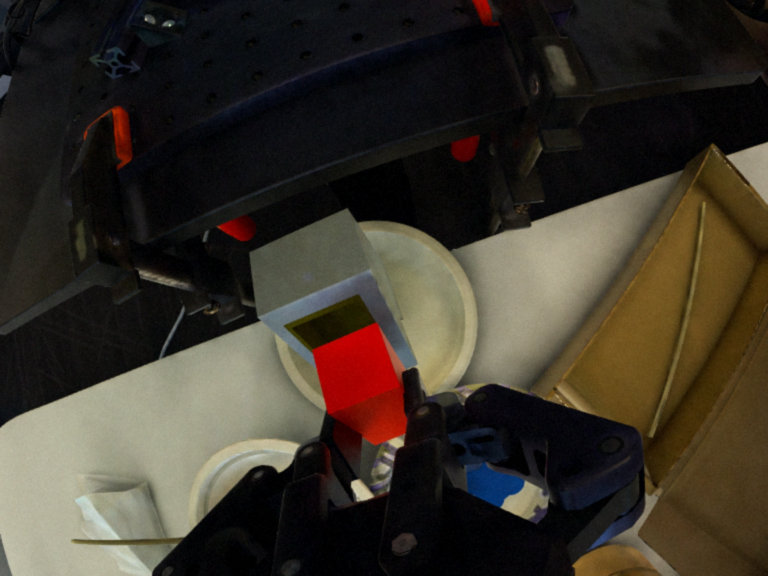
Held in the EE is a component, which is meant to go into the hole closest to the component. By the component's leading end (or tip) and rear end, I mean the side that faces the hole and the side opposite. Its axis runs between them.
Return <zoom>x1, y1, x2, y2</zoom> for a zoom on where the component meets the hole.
<zoom>250, 250, 490, 490</zoom>
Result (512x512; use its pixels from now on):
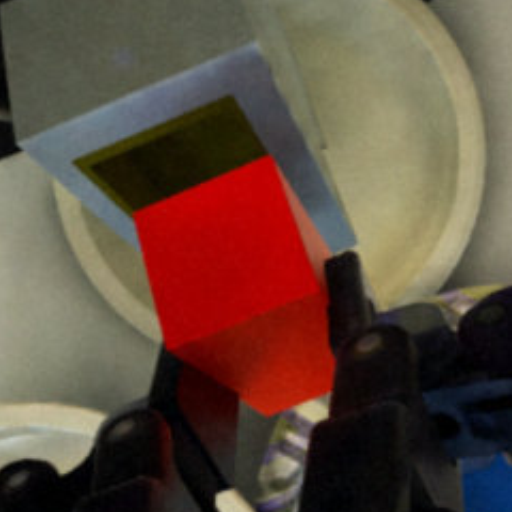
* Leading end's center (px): (248, 243)
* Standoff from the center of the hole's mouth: 14.9 mm
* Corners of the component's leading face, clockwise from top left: (131, 212), (270, 152), (340, 266), (232, 311)

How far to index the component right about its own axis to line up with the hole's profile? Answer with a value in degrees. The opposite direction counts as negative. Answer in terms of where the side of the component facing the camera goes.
1
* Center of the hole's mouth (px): (207, 198)

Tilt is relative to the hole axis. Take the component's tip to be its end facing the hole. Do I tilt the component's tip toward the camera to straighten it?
Yes.

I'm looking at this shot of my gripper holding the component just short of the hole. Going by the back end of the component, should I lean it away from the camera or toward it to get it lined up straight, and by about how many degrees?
Away from the camera, 3°
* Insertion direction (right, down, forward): [-0.30, -0.77, 0.56]
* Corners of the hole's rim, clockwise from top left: (87, 166), (228, 107), (301, 221), (191, 265)

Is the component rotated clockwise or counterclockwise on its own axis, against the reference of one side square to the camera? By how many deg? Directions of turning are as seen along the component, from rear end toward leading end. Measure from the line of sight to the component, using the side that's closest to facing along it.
Counterclockwise, 10°
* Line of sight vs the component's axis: 62°
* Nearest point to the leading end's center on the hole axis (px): (224, 255)
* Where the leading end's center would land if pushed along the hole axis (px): (230, 186)
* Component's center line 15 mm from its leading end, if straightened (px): (268, 305)
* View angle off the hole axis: 62°

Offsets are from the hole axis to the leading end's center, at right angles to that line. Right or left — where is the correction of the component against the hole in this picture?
Left

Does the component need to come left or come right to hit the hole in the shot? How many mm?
Left, 5.8 mm
